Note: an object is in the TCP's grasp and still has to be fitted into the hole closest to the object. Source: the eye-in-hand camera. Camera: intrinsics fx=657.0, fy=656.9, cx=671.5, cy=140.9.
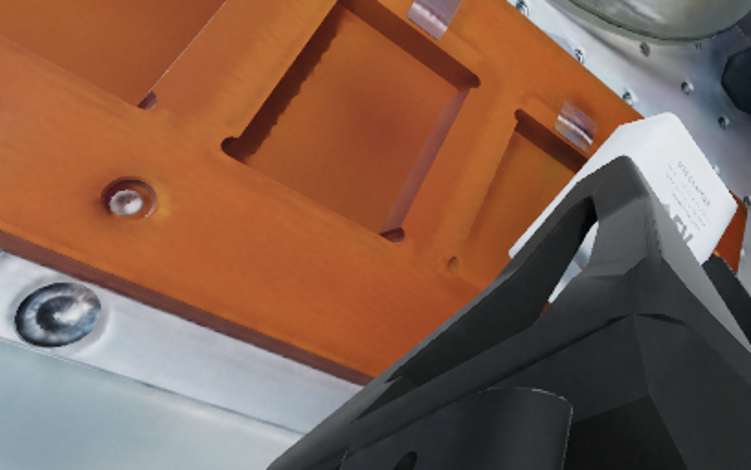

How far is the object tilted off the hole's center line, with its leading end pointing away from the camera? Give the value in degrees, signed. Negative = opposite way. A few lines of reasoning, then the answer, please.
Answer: Leading end at (604, 231)
10 mm back along its center line: (630, 229)
If it were straight, that would be at (632, 225)
The difference has a component of 2.8 px towards the camera
At about 2.9 px/mm, that's 2.8 / 2.9 = 1.0 mm
Its back end leans asin(1.0 / 10) = 6° that way, so its leading end points away from the camera
Answer: 6
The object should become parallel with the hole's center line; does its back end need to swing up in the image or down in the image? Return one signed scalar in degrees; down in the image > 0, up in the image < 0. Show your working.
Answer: Leading end at (604, 231)
10 mm back along its center line: (630, 229)
If it were straight, that would be at (632, 225)
The difference has a component of 2.6 px down in the image
At about 4.17 px/mm, that's 2.6 / 4.17 = 0.6 mm
Its back end leans asin(0.6 / 10) = 3° that way, so its leading end points up in the image
Answer: -3
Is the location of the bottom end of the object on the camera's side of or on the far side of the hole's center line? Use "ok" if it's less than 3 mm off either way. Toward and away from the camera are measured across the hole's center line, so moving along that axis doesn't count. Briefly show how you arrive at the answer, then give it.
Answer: Leading end at (604, 231), hole at (542, 219)
Gap along the axis ≈ 14.5 mm
Pushed straight in, it lands at (567, 239)
Its miss has a component of 20.1 px away from the camera
Scale that way ≈ 3.01 px/mm
Offset = 20.1 / 3.01 = 6.7 mm
Answer: Far side
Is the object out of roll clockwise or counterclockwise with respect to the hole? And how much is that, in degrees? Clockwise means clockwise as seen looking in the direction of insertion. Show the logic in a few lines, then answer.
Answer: Across its leading end, its midline runs from (565, 183) to (640, 276)
Matched to the hole, that would run from (555, 199) to (648, 260)
So it's rolled about 18° clockwise
Answer: 18° clockwise
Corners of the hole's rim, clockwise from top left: (517, 105), (617, 180), (568, 336), (444, 270)
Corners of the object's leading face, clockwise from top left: (615, 125), (681, 215), (591, 348), (505, 252)
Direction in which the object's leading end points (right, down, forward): [-0.69, 0.16, 0.70]
